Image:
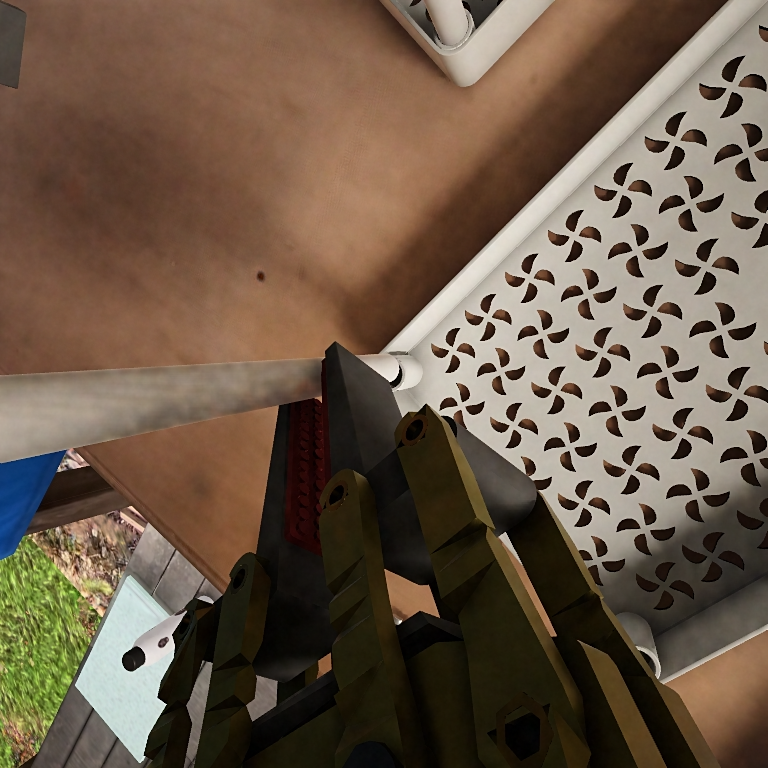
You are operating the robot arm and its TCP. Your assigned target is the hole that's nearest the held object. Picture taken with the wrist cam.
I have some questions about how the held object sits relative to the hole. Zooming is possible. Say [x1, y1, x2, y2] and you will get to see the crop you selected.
[340, 310, 440, 410]
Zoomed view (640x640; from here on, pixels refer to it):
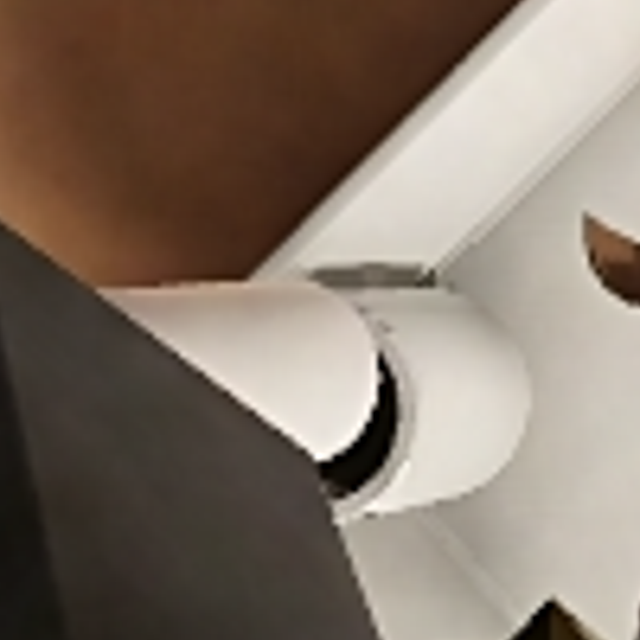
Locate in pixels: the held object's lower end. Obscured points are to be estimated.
[293, 372]
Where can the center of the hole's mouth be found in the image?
[311, 409]
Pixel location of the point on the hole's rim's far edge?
[229, 419]
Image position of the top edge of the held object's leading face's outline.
[282, 279]
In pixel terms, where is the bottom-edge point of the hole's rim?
[321, 499]
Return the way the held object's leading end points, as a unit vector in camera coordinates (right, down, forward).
[0.37, -0.08, 0.92]
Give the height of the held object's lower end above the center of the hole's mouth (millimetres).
10.1 mm
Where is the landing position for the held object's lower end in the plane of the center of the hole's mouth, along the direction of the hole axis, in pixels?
[348, 366]
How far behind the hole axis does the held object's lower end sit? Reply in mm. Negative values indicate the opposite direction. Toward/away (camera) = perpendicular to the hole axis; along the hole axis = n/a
-3.1
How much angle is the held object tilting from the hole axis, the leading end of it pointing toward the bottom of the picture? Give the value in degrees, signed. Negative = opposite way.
-1
